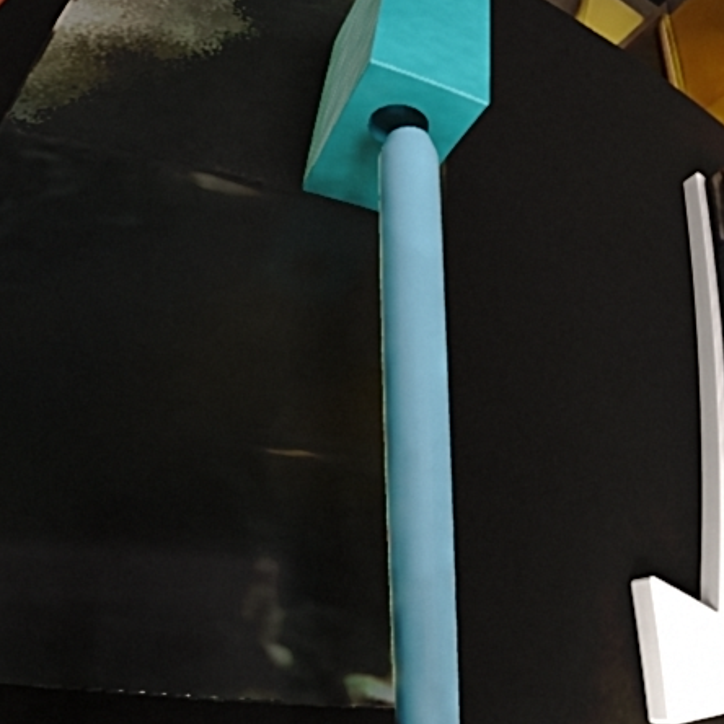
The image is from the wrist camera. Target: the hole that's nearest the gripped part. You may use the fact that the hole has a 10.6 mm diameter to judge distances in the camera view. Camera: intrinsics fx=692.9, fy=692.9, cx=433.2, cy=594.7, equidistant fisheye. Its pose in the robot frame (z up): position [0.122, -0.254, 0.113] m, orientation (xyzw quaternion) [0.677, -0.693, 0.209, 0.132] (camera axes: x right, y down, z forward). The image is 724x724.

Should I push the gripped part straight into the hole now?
No. Tilt the gripped part's back end 6° left and 5° closer to the camera, pivoting on its leading end. Shift the gripped part 0.0018 m left and 0.0058 m farther from the camera. Then slide it straight in.

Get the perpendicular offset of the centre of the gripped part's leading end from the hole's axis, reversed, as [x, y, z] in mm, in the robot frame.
[0.0, -0.5, -6.1]

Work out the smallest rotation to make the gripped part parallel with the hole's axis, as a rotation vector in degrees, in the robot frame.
[0, 3, -7]

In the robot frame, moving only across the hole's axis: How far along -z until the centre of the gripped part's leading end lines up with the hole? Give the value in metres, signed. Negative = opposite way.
0.0061

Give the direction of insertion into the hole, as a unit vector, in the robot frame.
[0.99, -0.11, 0.00]
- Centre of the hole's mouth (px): [398, 125]
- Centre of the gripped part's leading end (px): [407, 140]
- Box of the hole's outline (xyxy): [367, 103, 429, 146]
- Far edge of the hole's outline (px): [396, 146]
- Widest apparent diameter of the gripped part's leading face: 49 px
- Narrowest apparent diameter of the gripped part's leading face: 30 px
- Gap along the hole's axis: 0.0098 m
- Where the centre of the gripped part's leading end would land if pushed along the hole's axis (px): [411, 102]
